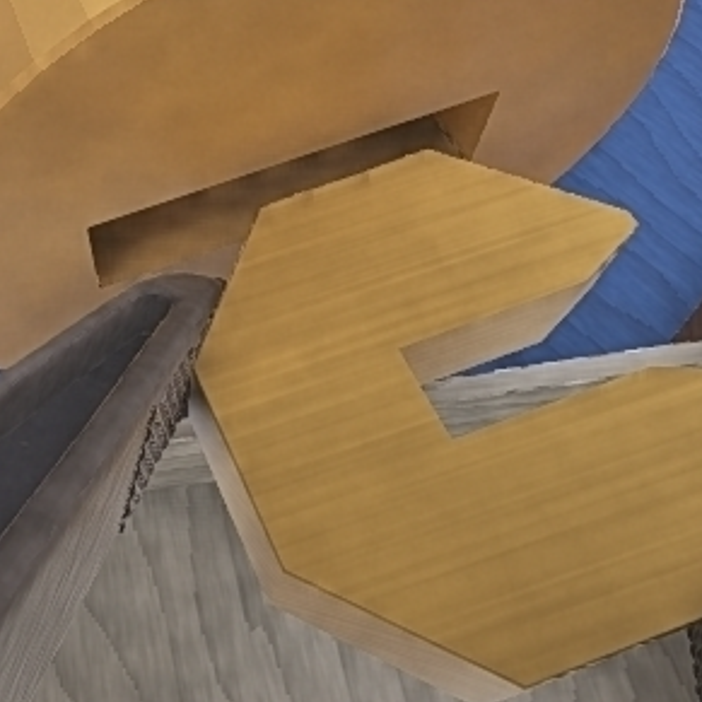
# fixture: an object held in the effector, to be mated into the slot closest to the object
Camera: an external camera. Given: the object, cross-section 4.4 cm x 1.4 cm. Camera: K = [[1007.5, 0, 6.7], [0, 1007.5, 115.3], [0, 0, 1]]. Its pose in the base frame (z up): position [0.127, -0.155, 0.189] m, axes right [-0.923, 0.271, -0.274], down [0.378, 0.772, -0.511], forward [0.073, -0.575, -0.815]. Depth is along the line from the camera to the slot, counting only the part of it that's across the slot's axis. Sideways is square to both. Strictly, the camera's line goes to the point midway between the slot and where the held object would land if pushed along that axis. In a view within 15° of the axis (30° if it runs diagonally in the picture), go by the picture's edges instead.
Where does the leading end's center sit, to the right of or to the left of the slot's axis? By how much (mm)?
Right, 3.3 mm

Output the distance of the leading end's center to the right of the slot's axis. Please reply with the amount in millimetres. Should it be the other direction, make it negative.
3.3

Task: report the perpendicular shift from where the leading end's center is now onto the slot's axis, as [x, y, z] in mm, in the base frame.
[3.1, 0.0, -1.4]

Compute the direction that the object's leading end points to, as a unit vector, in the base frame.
[0.03, -1.00, -0.01]

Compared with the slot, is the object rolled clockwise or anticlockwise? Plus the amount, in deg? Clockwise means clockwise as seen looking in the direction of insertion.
Clockwise, 1.9 deg

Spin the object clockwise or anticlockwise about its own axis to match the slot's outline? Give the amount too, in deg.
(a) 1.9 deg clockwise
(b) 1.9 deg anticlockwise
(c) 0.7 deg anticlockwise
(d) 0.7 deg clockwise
b

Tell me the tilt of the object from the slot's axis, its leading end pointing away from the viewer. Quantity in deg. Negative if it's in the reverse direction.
0.4

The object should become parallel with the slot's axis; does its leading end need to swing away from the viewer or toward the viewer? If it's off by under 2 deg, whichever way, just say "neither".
neither

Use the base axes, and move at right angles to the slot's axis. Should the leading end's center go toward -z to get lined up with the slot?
Yes

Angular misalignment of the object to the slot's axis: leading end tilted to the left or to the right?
Left

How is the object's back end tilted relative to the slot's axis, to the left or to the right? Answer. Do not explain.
Right
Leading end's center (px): (335, 211)
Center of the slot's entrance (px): (289, 194)
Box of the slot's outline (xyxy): [86, 89, 500, 288]
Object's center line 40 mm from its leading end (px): (573, 607)
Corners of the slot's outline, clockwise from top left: (86, 227), (500, 89), (468, 165), (99, 288)
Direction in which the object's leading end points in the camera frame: [-0.30, -0.75, 0.59]
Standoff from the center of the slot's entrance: 4.4 mm
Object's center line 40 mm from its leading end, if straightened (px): (558, 613)
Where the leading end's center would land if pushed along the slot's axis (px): (316, 177)
